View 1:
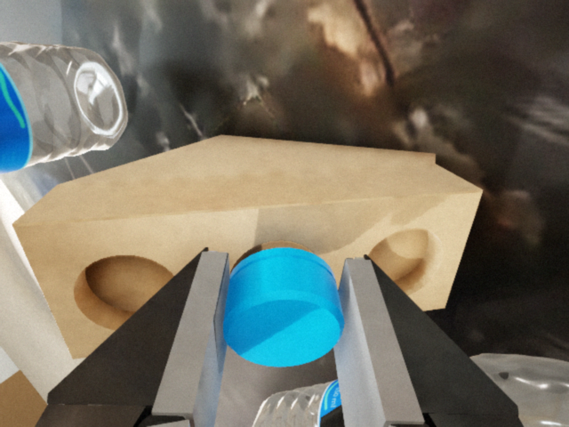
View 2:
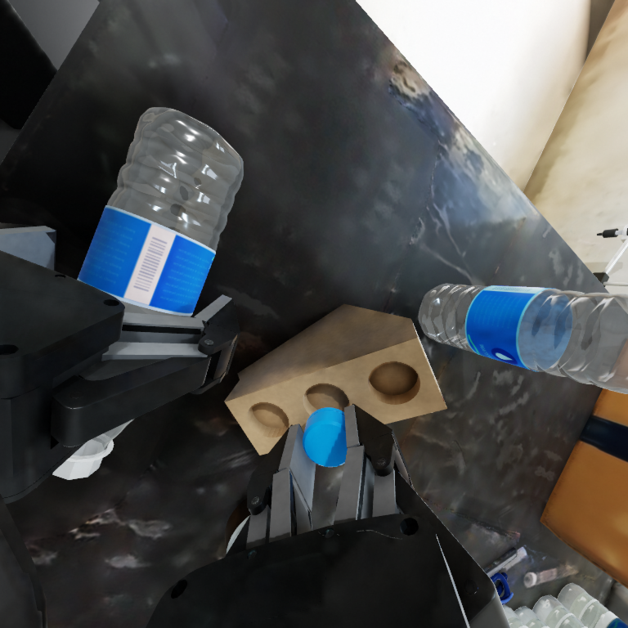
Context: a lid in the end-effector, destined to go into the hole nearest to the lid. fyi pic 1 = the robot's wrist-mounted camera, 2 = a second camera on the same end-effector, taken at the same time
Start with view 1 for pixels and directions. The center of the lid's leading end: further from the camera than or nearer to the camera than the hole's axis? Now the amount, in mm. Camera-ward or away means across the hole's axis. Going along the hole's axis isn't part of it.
nearer, 9 mm
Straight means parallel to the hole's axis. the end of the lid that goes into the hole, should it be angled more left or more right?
left
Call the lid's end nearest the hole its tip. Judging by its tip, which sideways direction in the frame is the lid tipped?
Right
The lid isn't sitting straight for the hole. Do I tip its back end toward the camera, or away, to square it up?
Toward
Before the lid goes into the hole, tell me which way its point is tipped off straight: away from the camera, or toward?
Toward
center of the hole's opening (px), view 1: x=275, y=279
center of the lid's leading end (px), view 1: x=281, y=286
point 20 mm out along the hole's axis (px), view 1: x=287, y=326
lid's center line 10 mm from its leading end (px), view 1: x=283, y=317
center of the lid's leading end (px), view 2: x=329, y=429
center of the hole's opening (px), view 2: x=326, y=403
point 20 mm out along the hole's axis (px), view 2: x=321, y=425
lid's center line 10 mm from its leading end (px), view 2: x=328, y=439
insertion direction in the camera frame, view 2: [0.18, -0.36, 0.92]
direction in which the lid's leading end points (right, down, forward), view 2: [0.12, -0.19, 0.97]
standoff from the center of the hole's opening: 14 mm
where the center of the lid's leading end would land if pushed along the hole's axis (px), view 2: x=332, y=413
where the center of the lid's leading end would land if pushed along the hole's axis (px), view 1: x=274, y=257
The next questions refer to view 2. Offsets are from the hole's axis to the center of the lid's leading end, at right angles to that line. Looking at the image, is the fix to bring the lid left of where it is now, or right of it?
The fix is to bring it left.
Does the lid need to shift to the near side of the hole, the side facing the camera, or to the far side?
near
